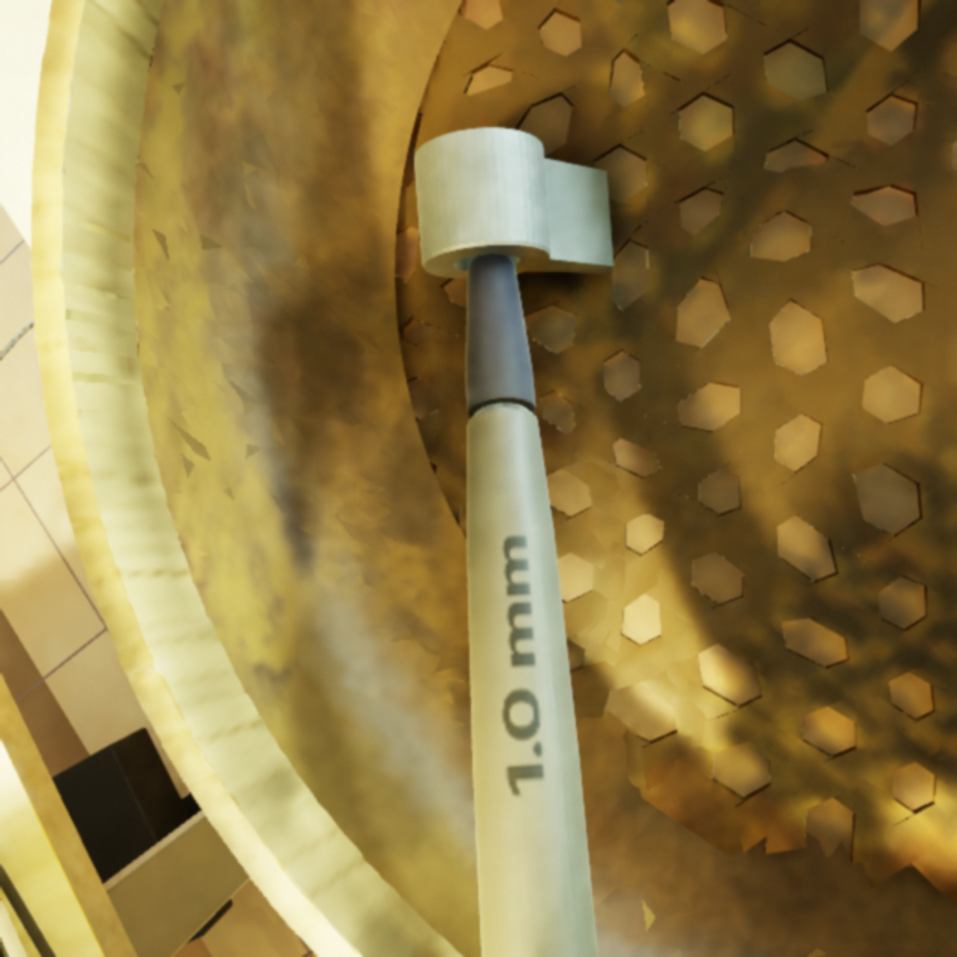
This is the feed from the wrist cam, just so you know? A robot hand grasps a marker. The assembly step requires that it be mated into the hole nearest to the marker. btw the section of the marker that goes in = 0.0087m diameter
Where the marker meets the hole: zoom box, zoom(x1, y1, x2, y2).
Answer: zoom(360, 210, 590, 440)
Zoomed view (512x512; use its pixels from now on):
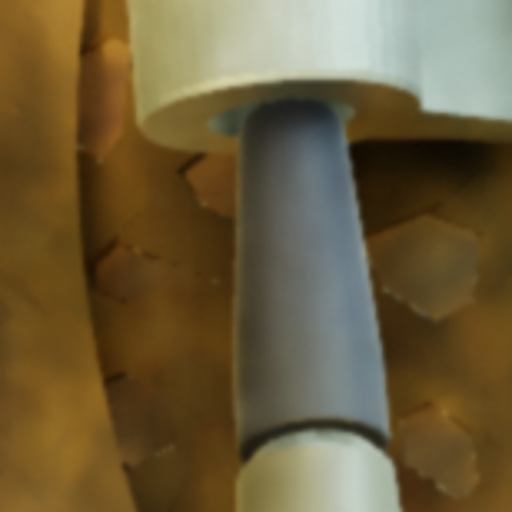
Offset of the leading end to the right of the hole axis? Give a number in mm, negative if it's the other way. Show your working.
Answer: Leading end at (290, 126), hole at (281, 119)
Gap along the axis ≈ 1.1 mm
Pushed straight in, it lands at (289, 109)
Its miss has a component of 9.2 px right
Scale that way ≈ 14.78 px/mm
Offset = 9.2 / 14.78 = 0.6 mm
So: 0.6
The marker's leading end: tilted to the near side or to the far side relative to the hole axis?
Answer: far side
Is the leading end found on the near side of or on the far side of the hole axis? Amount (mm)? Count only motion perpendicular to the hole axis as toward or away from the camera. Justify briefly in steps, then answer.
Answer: Leading end at (290, 126), hole at (281, 119)
Gap along the axis ≈ 1.1 mm
Pushed straight in, it lands at (289, 109)
Its miss has a component of 9.2 px to the near side
Scale that way ≈ 3.82 px/mm
Offset = 9.2 / 3.82 = 2.4 mm
So: 2.4 mm to the near side
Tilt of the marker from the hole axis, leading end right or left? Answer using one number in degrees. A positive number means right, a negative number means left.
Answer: 0
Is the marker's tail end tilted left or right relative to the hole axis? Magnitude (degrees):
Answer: 0°
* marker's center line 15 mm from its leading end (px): (305, 324)
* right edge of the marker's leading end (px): (344, 121)
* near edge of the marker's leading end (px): (288, 93)
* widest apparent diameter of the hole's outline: 147 px
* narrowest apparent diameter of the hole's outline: 38 px
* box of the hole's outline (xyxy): [208, 99, 354, 138]
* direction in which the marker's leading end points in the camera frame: [-0.06, -0.94, 0.34]
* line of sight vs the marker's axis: 55°
